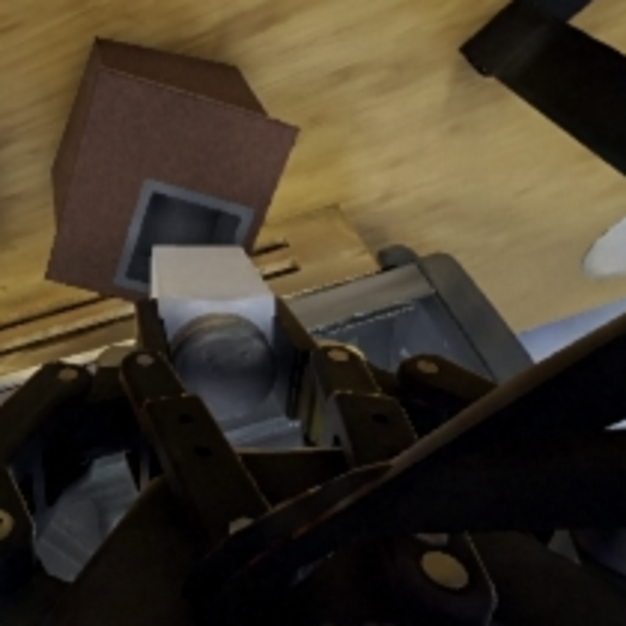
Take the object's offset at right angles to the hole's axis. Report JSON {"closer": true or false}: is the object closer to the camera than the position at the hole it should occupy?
{"closer": false}
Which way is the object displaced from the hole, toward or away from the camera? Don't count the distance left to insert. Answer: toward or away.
away
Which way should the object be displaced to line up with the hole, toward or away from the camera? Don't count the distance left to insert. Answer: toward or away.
toward
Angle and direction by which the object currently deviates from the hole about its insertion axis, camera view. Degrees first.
16° counterclockwise
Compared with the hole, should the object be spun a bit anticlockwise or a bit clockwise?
clockwise
